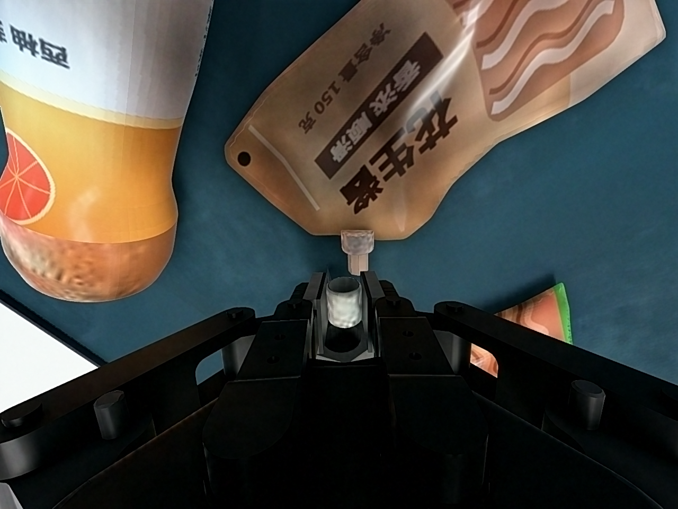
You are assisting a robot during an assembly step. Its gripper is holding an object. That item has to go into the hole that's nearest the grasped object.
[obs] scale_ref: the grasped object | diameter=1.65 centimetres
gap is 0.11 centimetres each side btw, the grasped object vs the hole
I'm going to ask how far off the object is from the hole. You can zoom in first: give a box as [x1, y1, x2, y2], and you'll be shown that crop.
[280, 270, 390, 380]
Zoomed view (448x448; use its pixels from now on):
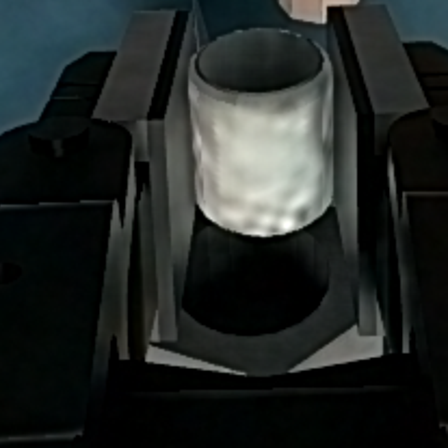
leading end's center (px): (264, 197)
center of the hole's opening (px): (250, 272)
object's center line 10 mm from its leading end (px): (261, 127)
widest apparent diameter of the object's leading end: 138 px
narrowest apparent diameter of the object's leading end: 86 px
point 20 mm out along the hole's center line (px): (243, 144)
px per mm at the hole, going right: 8.4
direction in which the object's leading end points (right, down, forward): [0.04, 0.90, 0.43]
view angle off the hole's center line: 43 deg
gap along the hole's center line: 0.0076 m
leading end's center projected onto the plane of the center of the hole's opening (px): (266, 243)
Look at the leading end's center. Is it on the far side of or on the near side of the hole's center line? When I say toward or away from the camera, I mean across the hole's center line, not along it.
far side
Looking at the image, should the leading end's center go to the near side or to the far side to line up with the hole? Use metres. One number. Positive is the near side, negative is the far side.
0.0046
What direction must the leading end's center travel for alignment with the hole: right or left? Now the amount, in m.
0.0021 m left
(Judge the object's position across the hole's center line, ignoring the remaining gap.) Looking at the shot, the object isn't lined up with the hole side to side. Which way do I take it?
Left
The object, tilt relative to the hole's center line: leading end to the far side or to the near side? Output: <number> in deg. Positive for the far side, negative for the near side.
-5
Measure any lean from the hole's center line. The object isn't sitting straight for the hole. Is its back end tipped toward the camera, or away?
Away
